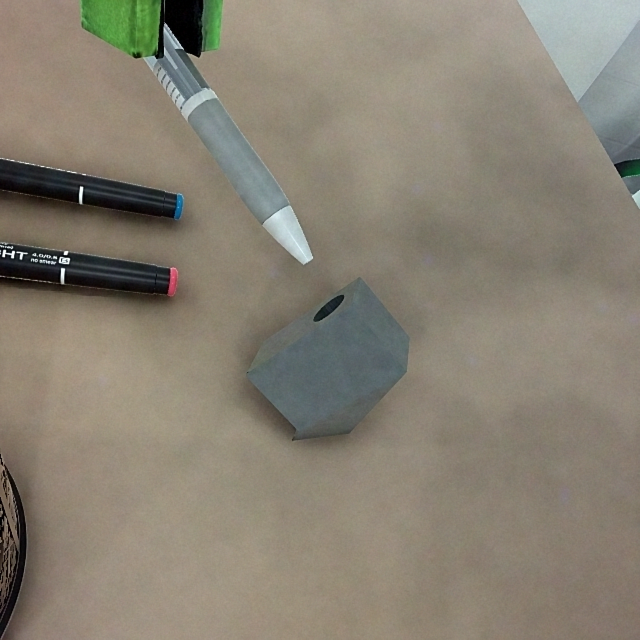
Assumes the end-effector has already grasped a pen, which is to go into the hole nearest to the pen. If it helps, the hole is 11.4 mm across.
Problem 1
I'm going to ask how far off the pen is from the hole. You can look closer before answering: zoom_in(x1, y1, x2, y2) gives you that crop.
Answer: zoom_in(180, 110, 390, 320)
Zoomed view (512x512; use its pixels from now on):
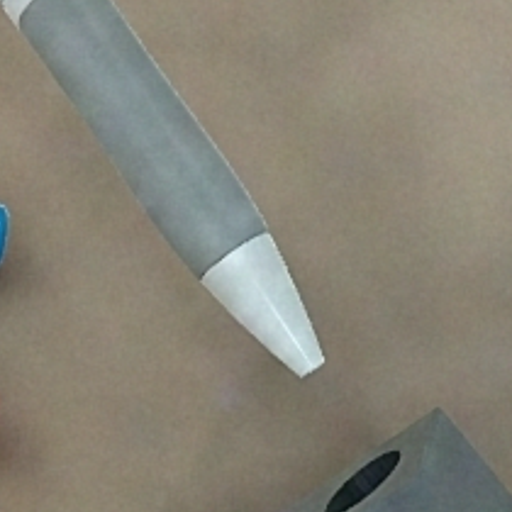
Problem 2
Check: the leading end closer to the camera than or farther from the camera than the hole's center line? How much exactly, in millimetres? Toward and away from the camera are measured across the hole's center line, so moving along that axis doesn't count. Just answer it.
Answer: 1 mm farther
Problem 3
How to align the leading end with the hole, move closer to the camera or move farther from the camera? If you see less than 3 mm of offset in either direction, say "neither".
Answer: neither
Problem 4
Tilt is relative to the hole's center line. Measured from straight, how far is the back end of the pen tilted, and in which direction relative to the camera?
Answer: 14°, away from the camera
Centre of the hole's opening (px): (362, 483)
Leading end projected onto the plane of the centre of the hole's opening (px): (387, 457)
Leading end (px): (313, 369)
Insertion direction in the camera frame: [0.63, 0.73, 0.27]
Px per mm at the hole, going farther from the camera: 2.3
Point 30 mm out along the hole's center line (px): (191, 283)
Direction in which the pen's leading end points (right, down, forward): [0.57, 0.82, 0.04]
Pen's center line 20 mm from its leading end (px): (212, 225)
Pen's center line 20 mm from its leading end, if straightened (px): (197, 233)
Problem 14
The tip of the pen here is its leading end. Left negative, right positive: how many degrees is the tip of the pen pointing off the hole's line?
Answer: -5°
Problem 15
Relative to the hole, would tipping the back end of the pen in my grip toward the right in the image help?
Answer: No
